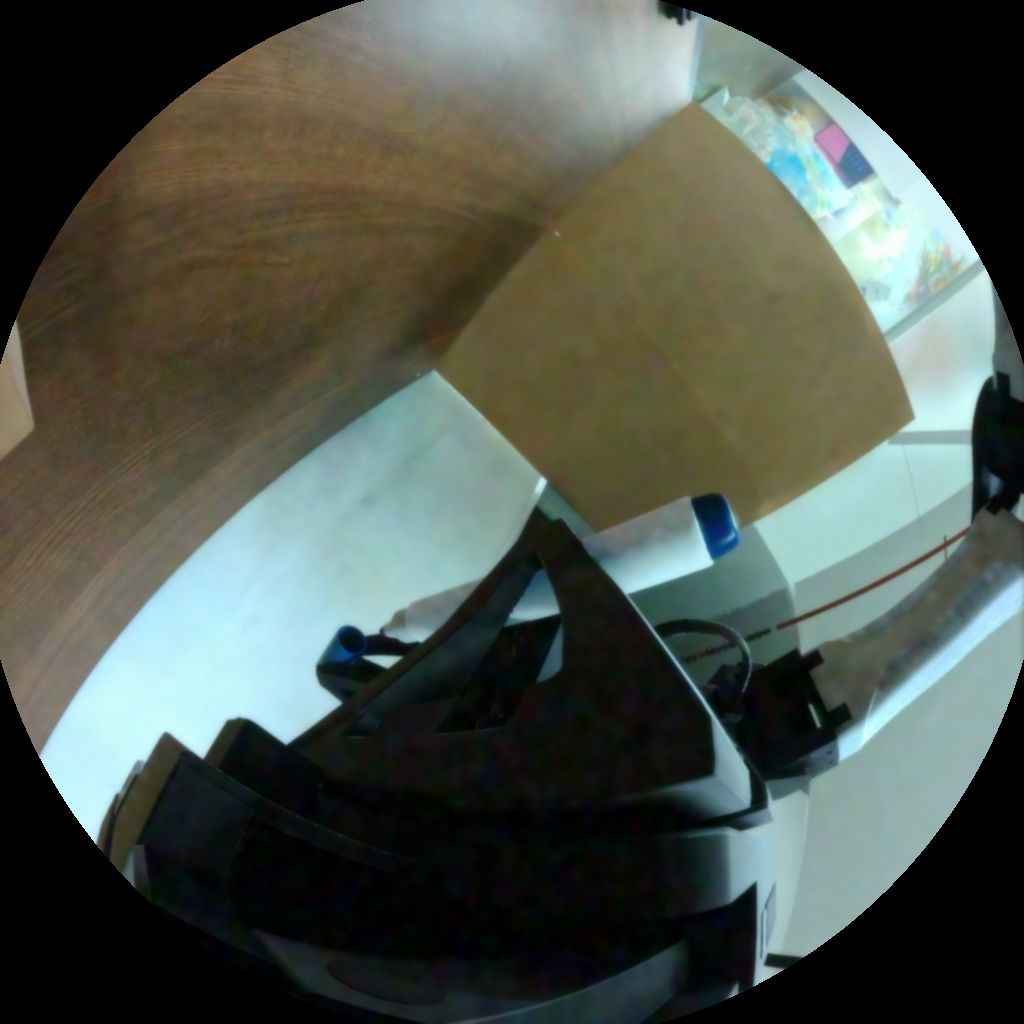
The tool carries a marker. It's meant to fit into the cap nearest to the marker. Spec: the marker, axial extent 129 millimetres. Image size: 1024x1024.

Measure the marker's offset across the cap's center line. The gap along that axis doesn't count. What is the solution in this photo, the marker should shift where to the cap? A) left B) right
A
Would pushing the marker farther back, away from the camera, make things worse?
No
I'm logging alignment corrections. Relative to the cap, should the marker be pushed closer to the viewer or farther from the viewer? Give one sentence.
It should be pushed farther from the viewer.
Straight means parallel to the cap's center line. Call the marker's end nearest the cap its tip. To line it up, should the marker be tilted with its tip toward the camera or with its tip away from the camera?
Tilt it 11° with its tip toward the camera.
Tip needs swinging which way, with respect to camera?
Toward the camera.
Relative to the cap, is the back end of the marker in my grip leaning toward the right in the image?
Yes
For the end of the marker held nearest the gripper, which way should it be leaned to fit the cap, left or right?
left
